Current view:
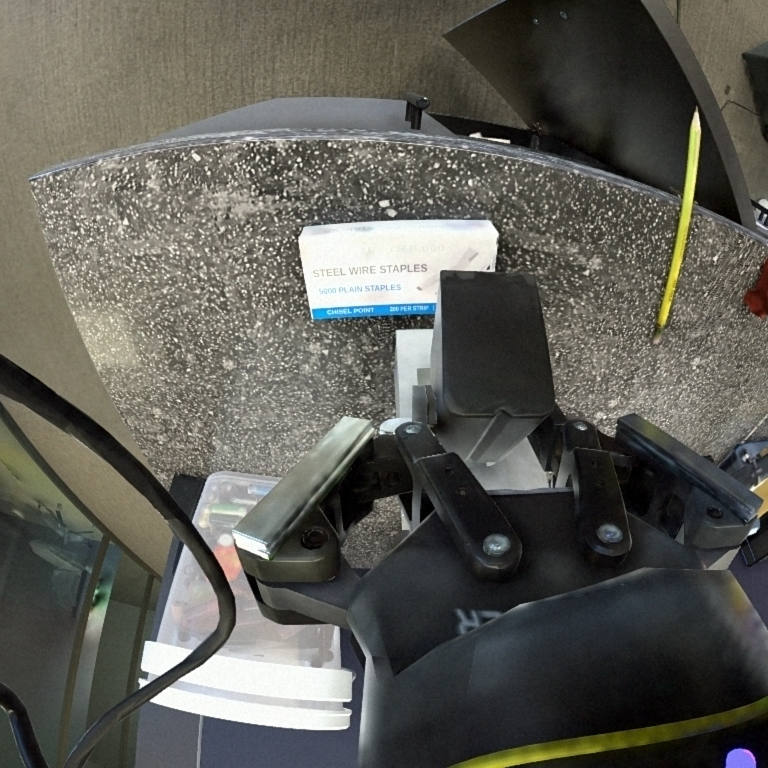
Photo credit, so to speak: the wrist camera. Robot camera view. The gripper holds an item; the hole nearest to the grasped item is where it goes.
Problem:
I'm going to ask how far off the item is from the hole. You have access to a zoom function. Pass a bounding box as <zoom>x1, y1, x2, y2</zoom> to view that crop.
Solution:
<zoom>310, 210, 630, 530</zoom>
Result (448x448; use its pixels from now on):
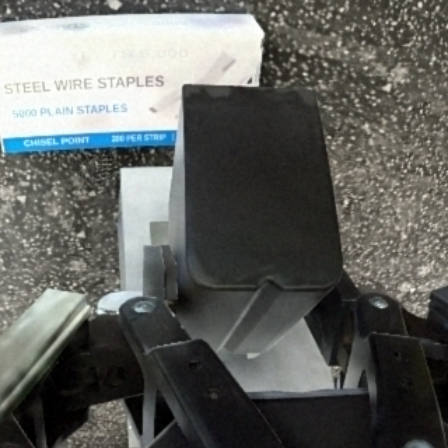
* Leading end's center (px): (221, 275)
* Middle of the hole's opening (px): (206, 286)
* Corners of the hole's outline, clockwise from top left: (149, 221), (245, 218), (268, 358), (158, 364)
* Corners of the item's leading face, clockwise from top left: (168, 202), (266, 205), (276, 355), (167, 354)
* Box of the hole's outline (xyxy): [149, 218, 268, 364]
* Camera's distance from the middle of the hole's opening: 20.8 cm
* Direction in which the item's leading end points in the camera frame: [0.05, 0.39, 0.92]
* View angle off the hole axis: 28.0°
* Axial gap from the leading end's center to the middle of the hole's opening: 7.5 mm
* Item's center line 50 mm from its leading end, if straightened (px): (245, 194)
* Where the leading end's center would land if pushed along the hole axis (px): (218, 285)
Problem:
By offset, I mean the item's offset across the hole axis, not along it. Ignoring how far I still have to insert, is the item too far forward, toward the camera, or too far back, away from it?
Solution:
It's too far back.
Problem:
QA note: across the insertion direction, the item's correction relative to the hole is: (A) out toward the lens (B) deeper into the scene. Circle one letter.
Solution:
A
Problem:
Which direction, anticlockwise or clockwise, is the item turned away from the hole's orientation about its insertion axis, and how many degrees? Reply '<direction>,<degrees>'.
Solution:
clockwise,3.8
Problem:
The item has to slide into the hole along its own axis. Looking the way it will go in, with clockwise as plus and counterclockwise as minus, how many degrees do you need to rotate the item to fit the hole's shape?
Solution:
-3.8°
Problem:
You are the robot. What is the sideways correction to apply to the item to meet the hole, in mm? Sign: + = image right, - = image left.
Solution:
-4.3 mm
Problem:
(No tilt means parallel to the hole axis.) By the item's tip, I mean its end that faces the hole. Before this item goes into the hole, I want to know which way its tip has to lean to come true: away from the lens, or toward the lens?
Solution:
Toward the lens
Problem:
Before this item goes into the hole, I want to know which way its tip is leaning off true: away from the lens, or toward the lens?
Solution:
Away from the lens
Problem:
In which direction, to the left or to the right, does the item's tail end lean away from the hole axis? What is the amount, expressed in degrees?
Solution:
Right, 2.5°
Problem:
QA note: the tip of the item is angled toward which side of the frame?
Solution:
Left
